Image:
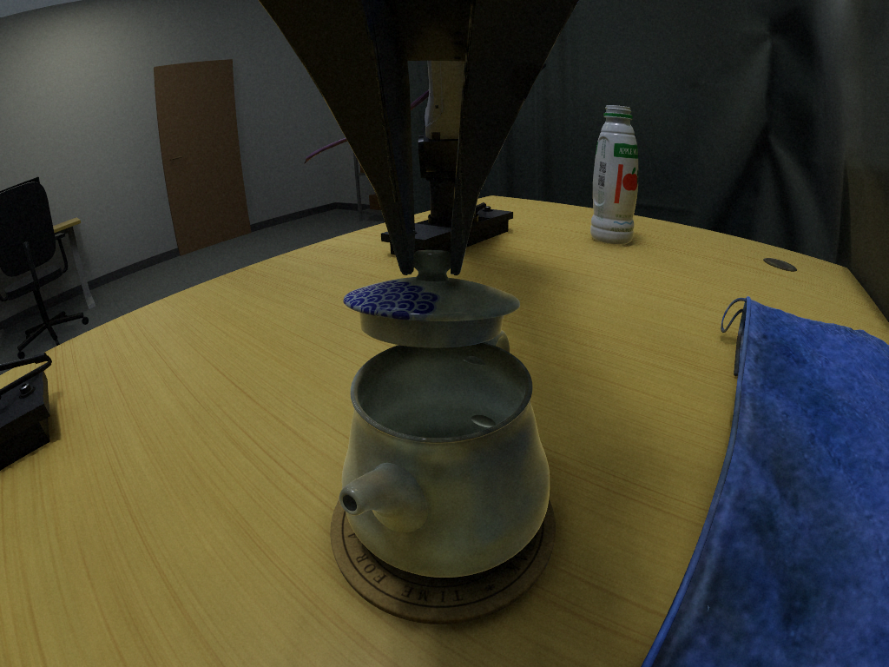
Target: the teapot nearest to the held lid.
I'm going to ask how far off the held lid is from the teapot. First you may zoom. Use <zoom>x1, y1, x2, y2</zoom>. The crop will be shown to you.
<zoom>250, 220, 570, 540</zoom>
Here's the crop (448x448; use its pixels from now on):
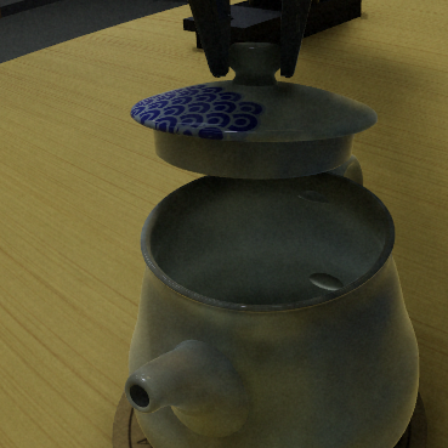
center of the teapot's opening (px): (267, 223)
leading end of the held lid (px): (253, 151)
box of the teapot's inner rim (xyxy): [148, 167, 385, 303]
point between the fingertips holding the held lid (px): (253, 77)
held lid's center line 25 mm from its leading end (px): (255, 55)
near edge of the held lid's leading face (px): (255, 180)
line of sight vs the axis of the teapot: 56°
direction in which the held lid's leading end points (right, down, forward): [-0.03, 0.96, 0.26]
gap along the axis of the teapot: 10.7 mm
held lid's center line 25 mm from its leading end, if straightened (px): (248, 60)
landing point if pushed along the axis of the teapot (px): (255, 186)

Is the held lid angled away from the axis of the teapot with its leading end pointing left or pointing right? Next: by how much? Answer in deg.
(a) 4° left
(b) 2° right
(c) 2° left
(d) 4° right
a

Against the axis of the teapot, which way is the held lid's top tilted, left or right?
right

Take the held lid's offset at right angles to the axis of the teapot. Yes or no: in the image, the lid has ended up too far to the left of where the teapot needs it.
Yes

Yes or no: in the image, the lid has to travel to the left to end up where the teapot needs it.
No

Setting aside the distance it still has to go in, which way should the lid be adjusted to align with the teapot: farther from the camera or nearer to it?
Nearer

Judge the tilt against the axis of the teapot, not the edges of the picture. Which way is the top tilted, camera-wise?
Away from the camera.
